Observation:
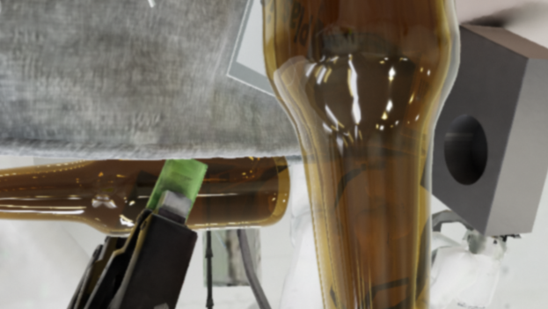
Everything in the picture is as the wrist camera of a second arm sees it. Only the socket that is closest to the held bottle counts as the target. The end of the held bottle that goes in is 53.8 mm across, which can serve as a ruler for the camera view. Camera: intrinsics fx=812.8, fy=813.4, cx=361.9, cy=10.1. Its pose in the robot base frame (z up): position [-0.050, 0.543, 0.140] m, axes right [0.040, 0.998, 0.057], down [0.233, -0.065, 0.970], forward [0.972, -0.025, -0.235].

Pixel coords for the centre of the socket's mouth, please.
x=465, y=149
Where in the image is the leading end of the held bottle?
x=276, y=184
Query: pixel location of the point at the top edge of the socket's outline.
x=463, y=114
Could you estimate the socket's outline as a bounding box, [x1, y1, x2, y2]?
[444, 114, 487, 185]
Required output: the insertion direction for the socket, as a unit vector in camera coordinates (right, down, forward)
[0.85, 0.08, 0.52]
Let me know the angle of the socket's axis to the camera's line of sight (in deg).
51
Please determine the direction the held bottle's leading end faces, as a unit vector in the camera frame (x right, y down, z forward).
[0.86, 0.08, 0.51]
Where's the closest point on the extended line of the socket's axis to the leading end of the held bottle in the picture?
x=261, y=152
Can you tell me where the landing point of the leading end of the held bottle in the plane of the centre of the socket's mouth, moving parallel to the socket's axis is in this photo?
x=484, y=176
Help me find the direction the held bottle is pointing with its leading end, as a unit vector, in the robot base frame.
[0.55, 0.84, 0.01]
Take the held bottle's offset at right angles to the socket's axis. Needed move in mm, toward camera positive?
-22.0 mm
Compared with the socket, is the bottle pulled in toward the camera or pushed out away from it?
Pulled in
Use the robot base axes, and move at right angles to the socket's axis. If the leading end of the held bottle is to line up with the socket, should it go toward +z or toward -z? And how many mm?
21.9 mm -z
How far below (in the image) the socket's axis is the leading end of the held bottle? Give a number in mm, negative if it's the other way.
+20.7
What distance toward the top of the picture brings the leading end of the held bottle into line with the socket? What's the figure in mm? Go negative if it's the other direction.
+20.7
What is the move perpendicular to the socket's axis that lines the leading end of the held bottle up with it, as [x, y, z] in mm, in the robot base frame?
[17.2, -11.6, -21.9]
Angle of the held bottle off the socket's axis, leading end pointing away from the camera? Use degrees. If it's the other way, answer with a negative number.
-1
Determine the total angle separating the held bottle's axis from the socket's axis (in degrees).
1
